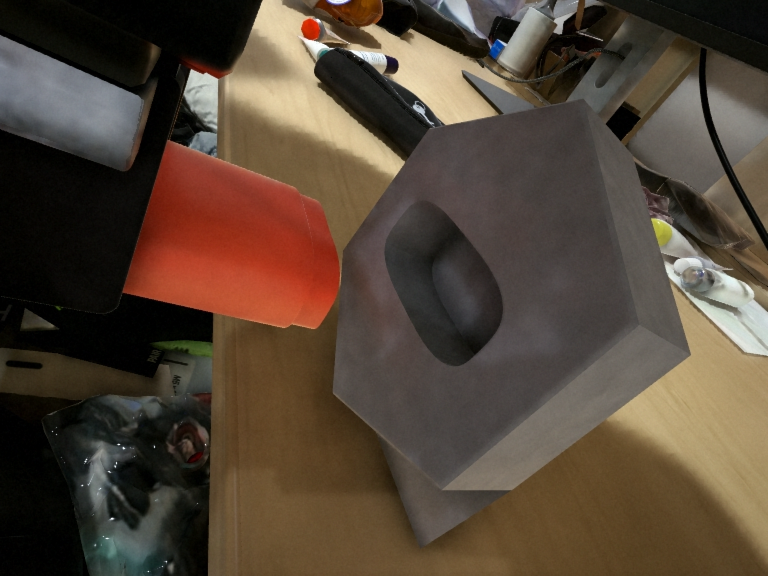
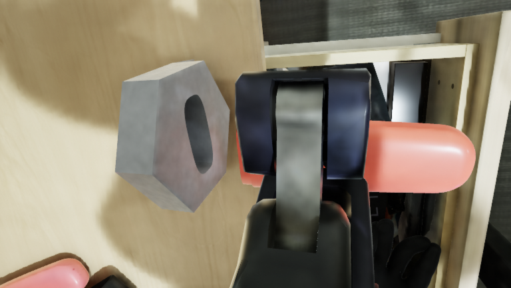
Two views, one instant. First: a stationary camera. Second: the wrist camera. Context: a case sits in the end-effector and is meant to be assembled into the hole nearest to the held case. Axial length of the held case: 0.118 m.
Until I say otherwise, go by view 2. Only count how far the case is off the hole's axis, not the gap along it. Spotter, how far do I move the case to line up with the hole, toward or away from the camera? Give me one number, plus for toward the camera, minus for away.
+23.0 mm
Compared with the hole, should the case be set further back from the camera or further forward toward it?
Further forward
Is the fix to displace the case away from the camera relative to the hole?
No
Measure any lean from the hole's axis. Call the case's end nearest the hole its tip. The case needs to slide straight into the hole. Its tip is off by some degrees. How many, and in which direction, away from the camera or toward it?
6.4 degrees, toward the camera.
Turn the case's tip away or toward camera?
away
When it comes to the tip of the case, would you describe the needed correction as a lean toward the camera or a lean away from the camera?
Away
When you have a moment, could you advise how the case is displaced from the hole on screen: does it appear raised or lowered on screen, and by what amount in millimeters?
Lowered, 8.8 mm
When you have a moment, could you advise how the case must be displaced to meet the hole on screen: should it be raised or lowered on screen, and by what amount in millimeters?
Raised, 8.8 mm
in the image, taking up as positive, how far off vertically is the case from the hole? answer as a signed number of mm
-8.8 mm
